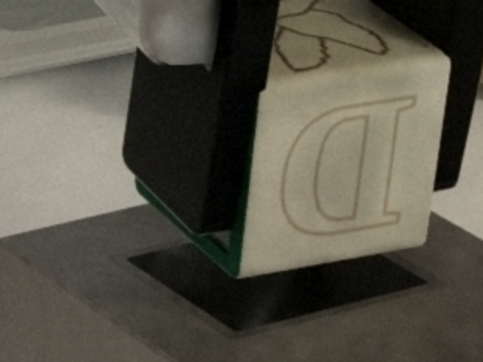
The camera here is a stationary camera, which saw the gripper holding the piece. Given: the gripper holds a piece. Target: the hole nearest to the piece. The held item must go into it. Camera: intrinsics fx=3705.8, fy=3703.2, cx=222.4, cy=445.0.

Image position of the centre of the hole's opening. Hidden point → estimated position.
[275, 270]
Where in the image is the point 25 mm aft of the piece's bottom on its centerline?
[297, 57]
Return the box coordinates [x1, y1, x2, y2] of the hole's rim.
[124, 213, 429, 332]
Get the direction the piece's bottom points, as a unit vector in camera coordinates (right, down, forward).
[-0.10, 0.86, 0.50]
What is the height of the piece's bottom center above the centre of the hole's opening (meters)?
0.007 m
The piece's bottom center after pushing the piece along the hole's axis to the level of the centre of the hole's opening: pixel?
[278, 269]
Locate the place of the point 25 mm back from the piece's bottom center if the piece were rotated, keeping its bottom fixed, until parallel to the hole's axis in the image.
[277, 51]
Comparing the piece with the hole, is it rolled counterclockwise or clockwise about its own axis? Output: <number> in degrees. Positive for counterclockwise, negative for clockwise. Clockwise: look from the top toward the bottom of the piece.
-1.2
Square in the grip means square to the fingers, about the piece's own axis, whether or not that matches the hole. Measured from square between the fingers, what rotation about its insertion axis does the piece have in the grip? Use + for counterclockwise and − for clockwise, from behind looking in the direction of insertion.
-1.6°
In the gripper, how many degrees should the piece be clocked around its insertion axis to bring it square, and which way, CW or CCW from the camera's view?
1.6° CCW
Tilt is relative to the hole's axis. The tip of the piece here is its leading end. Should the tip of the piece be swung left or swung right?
It should be swung right.
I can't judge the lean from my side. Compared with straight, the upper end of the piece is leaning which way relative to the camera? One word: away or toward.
toward
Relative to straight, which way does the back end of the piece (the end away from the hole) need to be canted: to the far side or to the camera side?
Far side
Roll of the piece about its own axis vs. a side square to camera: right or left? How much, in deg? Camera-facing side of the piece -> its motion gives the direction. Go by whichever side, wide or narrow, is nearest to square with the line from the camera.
right, 33.5 deg
